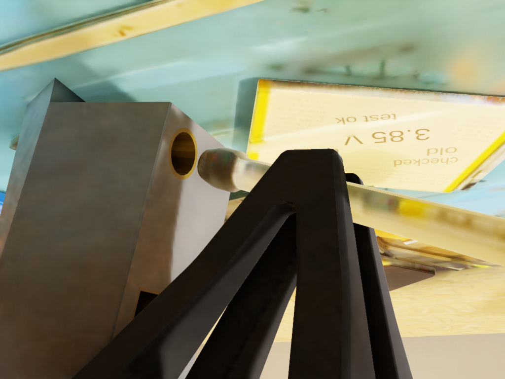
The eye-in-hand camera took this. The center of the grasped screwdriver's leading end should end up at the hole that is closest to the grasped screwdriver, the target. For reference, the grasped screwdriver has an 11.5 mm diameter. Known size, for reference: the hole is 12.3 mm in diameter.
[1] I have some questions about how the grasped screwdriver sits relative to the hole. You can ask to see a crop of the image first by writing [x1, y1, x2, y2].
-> [130, 90, 270, 230]
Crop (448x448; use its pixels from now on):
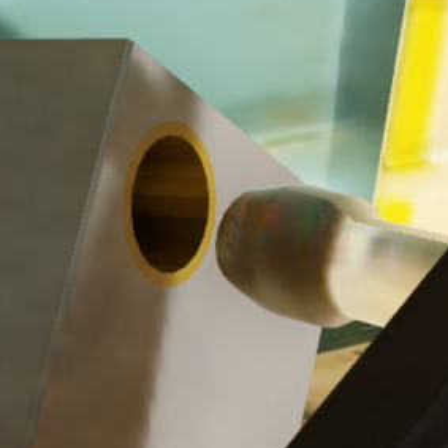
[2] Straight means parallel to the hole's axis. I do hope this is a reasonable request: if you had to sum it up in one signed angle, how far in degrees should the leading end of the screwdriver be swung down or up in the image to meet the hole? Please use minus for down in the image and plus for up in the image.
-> -8°
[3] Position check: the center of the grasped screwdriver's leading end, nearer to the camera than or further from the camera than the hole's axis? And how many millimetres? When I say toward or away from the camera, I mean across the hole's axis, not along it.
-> 0 mm
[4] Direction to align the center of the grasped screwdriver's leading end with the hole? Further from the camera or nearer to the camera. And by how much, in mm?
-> 0 mm
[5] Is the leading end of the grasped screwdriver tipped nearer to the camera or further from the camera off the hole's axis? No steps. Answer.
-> further
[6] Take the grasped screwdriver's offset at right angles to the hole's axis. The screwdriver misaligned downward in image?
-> Yes
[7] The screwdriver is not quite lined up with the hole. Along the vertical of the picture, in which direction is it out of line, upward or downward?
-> Downward
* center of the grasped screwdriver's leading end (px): [254, 239]
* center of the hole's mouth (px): [171, 204]
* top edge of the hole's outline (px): [174, 134]
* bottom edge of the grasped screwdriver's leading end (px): [246, 294]
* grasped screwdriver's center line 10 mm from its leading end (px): [335, 260]
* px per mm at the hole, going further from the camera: 6.3
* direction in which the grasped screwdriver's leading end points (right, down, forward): [-0.72, -0.21, 0.66]
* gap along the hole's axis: 9 mm
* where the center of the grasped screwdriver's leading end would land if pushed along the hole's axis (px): [168, 234]
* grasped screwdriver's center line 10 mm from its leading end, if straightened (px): [356, 245]
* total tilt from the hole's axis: 18°
